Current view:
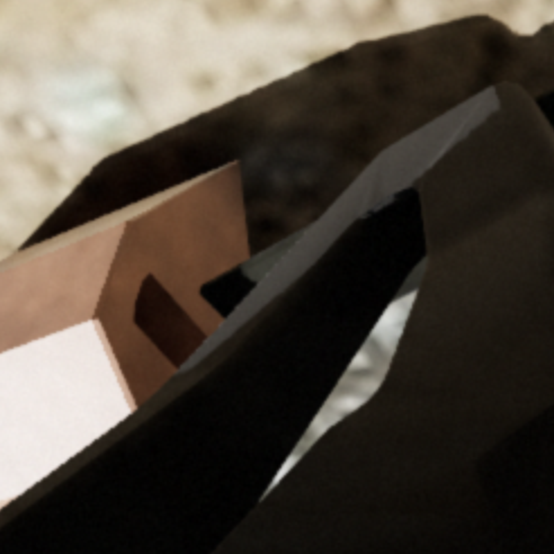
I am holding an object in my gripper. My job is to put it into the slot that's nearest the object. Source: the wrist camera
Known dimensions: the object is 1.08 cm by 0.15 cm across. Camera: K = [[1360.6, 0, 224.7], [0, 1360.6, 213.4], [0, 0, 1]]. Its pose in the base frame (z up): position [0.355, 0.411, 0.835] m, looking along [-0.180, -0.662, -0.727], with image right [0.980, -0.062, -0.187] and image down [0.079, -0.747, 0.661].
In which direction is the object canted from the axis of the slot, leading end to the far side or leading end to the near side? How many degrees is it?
7 degrees to the far side
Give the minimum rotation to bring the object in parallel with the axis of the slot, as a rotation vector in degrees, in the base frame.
[-1, 1, -10]
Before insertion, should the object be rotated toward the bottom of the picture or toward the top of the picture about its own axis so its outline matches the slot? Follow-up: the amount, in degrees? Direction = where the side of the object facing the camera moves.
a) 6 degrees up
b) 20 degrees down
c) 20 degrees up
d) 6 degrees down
d
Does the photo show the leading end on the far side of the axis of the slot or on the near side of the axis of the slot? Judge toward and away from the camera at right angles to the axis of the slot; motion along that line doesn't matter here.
Far side
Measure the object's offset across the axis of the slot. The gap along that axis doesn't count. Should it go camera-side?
Yes.
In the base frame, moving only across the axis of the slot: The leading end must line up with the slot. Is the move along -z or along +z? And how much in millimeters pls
1.8 mm +z
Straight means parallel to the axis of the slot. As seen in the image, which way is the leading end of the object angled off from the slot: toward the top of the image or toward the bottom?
bottom
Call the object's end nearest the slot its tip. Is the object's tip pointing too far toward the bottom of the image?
Yes
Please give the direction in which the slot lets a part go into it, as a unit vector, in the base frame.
[-0.86, -0.52, 0.00]
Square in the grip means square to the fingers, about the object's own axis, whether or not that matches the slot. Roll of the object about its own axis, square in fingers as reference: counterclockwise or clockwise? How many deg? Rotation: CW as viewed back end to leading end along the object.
1 degree clockwise
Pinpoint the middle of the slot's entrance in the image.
(186, 345)
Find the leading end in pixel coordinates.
(234, 325)
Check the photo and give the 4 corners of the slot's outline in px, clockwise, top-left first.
(146, 268), (237, 370), (225, 421), (129, 317)
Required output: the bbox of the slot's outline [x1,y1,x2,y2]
[129, 268, 237, 421]
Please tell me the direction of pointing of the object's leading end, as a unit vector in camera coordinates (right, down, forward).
[-0.70, 0.42, 0.58]
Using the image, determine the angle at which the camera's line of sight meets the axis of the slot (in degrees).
57
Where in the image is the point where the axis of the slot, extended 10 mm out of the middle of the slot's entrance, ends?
(269, 317)
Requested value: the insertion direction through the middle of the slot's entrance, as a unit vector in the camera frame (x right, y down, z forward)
[-0.81, 0.32, 0.50]
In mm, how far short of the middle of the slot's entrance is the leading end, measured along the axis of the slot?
4.8 mm
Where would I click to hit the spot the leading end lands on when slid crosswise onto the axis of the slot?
(225, 332)
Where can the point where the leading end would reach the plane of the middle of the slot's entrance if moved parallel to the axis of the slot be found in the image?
(195, 338)
